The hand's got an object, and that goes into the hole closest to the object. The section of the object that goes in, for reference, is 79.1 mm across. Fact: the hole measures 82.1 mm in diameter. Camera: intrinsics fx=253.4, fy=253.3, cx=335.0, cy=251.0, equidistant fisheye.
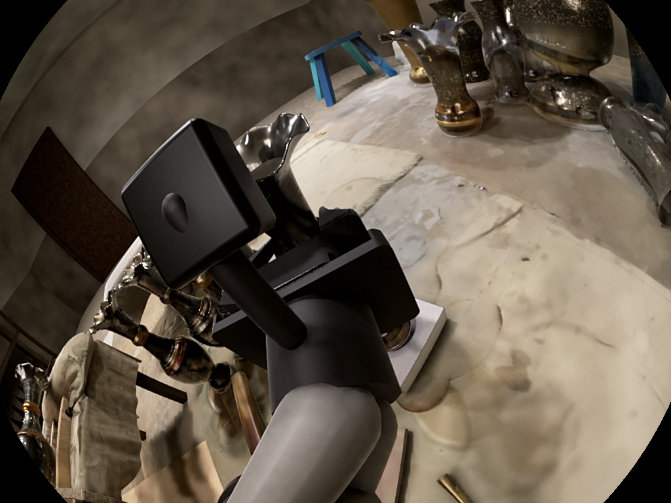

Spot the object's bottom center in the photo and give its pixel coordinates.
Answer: (385, 327)

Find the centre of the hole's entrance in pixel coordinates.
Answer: (389, 326)

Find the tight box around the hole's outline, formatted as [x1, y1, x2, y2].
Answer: [363, 302, 416, 352]

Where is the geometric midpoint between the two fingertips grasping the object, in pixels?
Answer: (300, 226)

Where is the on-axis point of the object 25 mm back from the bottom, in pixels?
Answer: (380, 321)

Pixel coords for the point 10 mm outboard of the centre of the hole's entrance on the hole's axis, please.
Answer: (387, 323)

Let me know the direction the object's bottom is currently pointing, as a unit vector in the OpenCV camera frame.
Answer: [0.44, 0.56, 0.70]

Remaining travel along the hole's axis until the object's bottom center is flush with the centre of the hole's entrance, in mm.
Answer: Unclear at this size: about 0 to 34 mm. A closer look would help.

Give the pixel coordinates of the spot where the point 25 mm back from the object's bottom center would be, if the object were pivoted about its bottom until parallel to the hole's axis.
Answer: (379, 320)

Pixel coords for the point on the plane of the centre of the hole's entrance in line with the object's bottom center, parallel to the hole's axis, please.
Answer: (386, 328)

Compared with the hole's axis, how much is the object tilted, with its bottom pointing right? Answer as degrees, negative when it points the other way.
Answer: -1.0

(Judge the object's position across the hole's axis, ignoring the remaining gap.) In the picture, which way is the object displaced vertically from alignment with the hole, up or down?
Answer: Down

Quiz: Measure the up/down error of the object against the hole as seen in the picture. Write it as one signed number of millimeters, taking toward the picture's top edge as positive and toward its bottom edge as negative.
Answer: -3 mm

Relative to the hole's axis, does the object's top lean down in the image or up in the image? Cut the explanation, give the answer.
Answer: down

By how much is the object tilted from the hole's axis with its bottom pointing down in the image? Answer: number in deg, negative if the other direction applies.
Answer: -4.8
